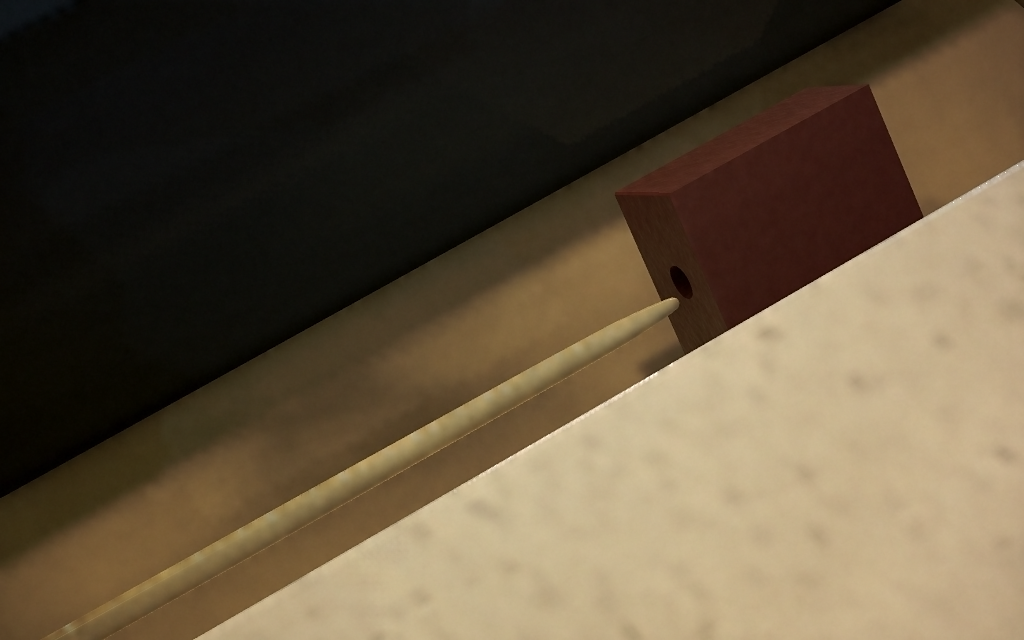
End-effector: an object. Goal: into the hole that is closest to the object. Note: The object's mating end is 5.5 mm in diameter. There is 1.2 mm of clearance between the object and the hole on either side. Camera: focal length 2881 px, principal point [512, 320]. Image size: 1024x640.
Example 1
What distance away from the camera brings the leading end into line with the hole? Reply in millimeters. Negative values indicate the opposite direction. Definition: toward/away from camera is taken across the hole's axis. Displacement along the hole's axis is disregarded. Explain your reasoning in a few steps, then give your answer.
Leading end at [677, 301], hole at [681, 282]
Gap along the axis ≈ 4.5 mm
Pushed straight in, it lands at [694, 291]
Its miss has a component of 6.9 px nearer to the camera
Scale that way ≈ 1.85 px/mm
Offset = 6.9 / 1.85 = 3.7 mm
=> 3.7
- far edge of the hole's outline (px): [674, 286]
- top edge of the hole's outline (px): [671, 265]
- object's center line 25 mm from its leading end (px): [580, 355]
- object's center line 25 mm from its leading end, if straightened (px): [580, 356]
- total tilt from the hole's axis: 0°
